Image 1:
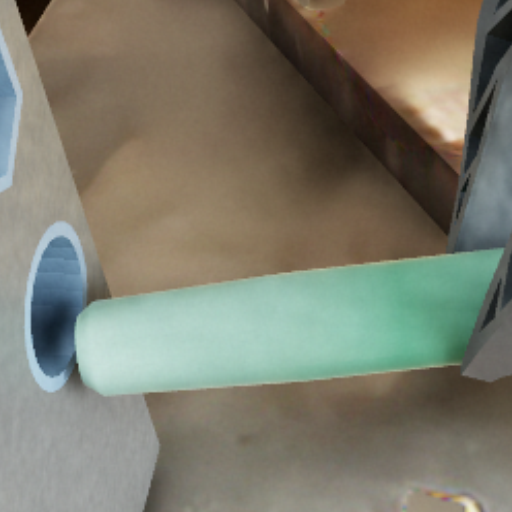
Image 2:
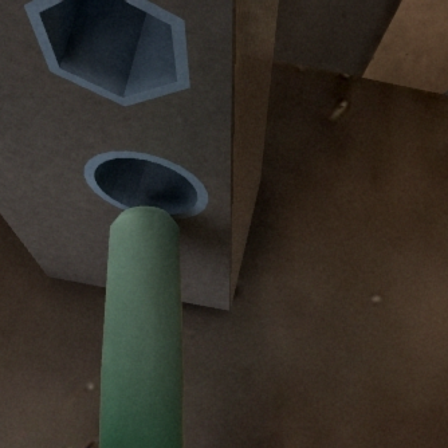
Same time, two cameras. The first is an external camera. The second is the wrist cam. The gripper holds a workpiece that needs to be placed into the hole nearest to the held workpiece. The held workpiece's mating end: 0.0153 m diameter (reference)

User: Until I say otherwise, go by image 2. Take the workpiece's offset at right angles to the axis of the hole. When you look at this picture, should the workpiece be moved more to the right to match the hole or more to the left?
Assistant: left

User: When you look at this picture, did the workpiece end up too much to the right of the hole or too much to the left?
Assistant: right

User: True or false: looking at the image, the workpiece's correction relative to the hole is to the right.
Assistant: False

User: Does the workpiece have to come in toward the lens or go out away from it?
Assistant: in

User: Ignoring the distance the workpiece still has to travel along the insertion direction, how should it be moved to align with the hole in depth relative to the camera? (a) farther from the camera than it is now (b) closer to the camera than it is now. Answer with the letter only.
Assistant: b

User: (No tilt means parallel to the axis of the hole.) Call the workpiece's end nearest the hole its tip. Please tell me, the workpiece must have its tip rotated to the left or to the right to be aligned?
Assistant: To the right.

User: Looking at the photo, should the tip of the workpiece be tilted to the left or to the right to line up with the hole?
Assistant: To the right.

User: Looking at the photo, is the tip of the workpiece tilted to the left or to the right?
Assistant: To the left.

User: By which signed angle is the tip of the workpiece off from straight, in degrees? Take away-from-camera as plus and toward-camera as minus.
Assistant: +2°

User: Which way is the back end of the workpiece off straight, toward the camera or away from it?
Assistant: Toward the camera, by 2°.

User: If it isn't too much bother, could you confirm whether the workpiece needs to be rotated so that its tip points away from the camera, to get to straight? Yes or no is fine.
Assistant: No
